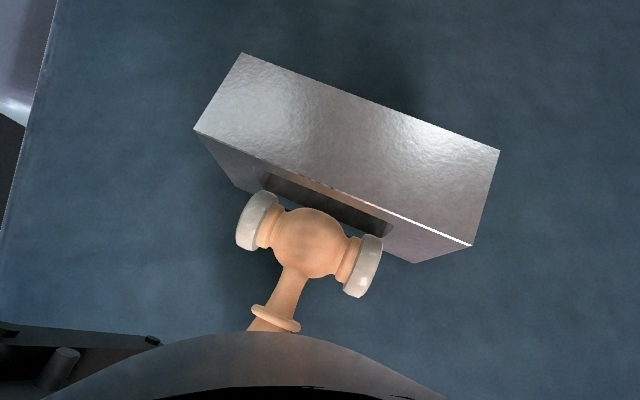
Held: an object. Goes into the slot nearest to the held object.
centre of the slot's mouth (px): [320, 204]
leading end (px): [321, 212]
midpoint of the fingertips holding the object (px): [243, 390]
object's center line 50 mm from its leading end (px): [283, 299]
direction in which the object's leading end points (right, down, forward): [0.39, -0.87, 0.32]
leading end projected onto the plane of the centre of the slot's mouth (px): [322, 211]
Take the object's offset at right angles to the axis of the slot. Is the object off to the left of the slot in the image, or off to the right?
It's off to the right.
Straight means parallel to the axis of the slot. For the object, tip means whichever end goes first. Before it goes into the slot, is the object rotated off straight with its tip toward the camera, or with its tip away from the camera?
It's rotated with its tip away from the camera.
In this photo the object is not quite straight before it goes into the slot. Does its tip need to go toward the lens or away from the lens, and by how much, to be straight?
Toward the lens, 3°
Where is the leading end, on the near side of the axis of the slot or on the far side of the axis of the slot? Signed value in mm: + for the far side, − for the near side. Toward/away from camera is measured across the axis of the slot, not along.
13.1
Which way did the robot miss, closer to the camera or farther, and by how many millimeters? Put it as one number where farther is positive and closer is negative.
+13.1 mm
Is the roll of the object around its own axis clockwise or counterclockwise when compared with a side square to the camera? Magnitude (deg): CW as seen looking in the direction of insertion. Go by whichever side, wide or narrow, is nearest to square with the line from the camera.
counterclockwise, 4 degrees
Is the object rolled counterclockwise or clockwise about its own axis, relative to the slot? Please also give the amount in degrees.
clockwise, 1 degree
